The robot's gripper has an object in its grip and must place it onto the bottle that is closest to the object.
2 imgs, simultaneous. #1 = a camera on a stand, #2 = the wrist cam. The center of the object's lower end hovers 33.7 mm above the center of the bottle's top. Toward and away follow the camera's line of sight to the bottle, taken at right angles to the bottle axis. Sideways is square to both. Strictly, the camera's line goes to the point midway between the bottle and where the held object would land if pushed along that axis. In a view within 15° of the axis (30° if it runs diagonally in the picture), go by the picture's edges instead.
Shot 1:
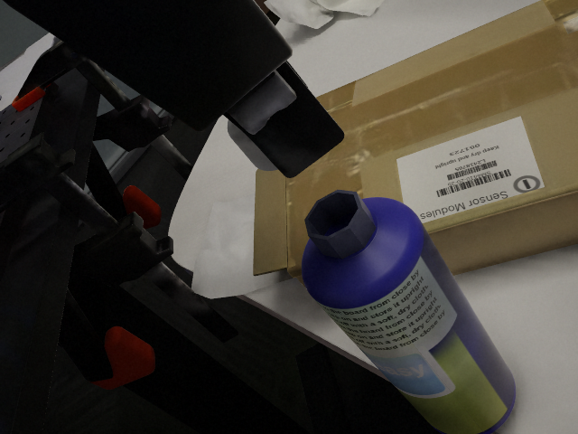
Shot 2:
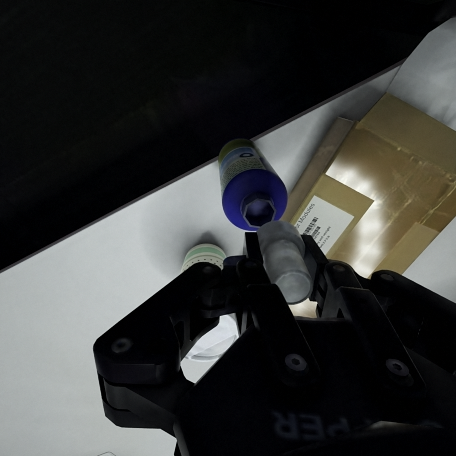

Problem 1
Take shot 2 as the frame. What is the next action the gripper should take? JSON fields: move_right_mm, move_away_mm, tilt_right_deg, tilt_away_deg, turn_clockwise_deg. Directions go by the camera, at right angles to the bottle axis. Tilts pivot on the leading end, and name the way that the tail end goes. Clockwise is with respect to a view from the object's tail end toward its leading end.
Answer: {"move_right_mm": -3.1, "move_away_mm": -4.9, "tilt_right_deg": 2, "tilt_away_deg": 4, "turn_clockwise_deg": 0}
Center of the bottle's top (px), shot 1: (332,213)
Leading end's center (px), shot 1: (287,136)
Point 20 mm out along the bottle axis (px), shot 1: (304,176)
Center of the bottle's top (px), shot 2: (259,213)
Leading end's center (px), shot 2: (276,242)
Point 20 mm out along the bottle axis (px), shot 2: (264,227)
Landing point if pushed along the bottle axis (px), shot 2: (266,218)
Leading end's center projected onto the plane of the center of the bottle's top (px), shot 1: (334,201)

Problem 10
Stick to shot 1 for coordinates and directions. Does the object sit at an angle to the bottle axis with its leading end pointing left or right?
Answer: Right

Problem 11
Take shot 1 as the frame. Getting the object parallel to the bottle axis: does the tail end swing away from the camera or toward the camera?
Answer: Away

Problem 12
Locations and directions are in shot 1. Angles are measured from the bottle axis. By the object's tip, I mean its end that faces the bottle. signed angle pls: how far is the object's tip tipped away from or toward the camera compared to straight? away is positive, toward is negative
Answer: +3.2°
